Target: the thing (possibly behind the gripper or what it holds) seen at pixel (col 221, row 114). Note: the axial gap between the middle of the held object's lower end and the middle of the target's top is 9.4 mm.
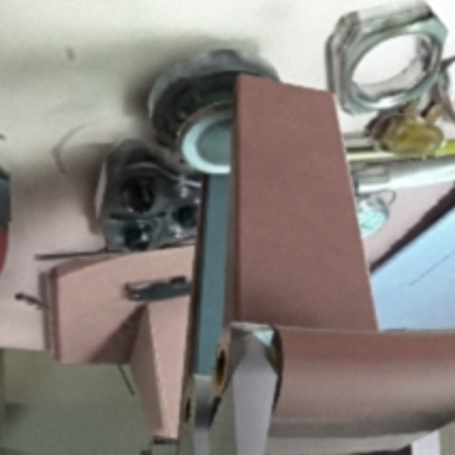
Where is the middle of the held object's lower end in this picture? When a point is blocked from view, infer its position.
(229, 133)
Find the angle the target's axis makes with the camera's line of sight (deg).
51
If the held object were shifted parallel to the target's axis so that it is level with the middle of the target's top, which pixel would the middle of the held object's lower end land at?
(219, 103)
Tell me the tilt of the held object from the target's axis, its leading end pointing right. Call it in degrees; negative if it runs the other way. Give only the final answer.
2
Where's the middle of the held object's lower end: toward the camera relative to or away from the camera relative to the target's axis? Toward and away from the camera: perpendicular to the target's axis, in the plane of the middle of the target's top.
Toward
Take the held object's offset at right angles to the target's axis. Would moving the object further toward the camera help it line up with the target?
No
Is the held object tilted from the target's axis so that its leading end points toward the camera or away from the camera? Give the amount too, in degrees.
1° away
